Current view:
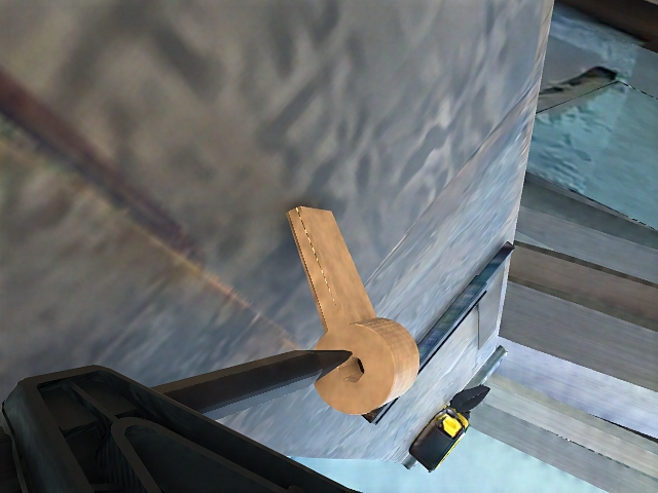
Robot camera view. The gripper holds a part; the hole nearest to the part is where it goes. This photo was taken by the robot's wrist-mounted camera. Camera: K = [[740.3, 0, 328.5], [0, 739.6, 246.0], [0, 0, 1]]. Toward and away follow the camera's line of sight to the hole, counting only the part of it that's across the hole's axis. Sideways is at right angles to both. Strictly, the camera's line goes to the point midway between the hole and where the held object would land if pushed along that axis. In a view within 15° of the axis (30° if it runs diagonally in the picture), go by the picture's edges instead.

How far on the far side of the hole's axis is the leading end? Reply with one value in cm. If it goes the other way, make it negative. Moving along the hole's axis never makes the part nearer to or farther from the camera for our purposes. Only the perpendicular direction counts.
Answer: -0.20
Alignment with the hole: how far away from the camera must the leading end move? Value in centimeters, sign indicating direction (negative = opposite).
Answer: 0.20
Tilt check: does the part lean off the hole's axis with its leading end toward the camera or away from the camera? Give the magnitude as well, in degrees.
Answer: 4° toward
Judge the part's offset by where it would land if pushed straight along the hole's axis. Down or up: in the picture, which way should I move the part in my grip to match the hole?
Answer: down
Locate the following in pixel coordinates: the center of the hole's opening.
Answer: x=351, y=369
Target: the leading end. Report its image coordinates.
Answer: x=350, y=353
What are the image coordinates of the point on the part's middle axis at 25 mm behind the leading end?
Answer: x=294, y=370
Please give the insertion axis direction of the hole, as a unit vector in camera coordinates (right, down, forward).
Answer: [0.39, 0.02, 0.92]
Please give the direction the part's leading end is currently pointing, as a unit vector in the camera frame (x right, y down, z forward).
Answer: [0.45, 0.00, 0.90]
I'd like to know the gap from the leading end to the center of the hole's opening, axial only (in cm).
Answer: 0.24
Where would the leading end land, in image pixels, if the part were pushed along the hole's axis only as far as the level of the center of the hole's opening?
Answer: x=354, y=352
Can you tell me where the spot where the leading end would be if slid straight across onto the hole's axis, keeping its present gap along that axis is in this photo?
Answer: x=347, y=370
